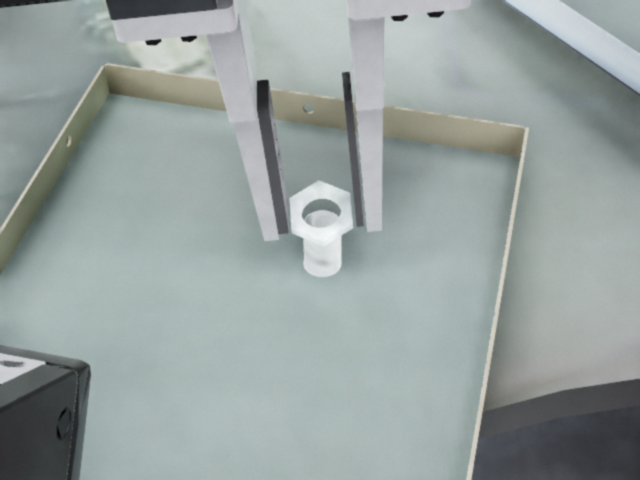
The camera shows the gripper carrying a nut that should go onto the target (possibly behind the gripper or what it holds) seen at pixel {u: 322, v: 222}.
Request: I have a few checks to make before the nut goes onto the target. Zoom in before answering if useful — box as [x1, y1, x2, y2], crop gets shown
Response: [260, 170, 360, 270]
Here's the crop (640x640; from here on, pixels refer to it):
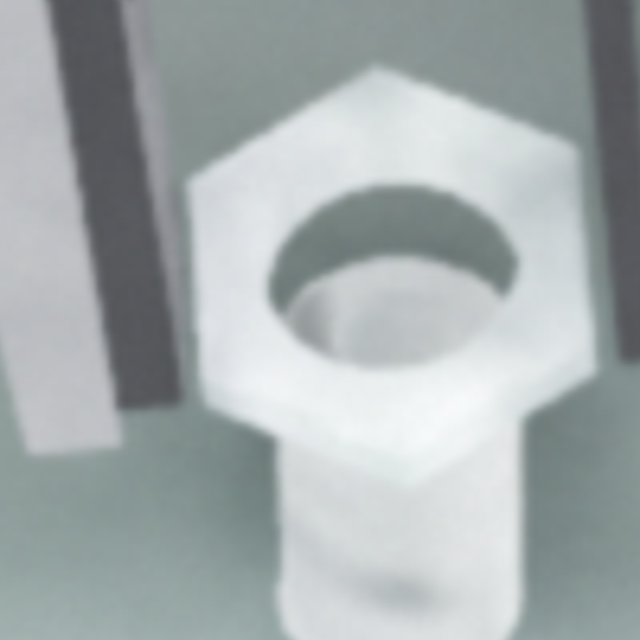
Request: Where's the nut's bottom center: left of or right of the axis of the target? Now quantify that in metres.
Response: Left, 0.0001 m
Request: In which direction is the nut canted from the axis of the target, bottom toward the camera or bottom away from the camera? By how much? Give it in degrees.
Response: Away, 16°
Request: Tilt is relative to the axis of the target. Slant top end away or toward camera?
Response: away
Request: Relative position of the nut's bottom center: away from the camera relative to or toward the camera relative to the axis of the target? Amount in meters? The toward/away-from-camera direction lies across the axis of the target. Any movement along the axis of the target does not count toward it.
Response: Toward, 0.0006 m
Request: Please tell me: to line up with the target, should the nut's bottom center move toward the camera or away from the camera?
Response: Away
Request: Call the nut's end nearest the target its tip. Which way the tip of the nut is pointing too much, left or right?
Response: It points too much to the right.
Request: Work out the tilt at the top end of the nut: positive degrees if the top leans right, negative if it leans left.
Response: -3°
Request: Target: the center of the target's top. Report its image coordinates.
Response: (397, 334)
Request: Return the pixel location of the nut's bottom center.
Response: (394, 295)
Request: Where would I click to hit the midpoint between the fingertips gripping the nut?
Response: (395, 299)
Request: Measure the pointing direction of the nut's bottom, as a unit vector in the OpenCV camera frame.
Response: [0.07, 0.46, 0.88]
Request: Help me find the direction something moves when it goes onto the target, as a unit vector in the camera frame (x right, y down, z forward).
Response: [0.01, 0.68, 0.73]
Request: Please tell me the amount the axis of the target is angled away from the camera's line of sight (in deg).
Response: 44°
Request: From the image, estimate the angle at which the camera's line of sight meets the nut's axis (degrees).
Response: 29°
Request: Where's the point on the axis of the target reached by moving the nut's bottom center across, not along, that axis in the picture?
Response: (396, 285)
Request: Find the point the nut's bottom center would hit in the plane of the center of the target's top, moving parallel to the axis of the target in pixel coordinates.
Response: (395, 345)
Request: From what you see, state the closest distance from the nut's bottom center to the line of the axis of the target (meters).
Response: 0.0006 m
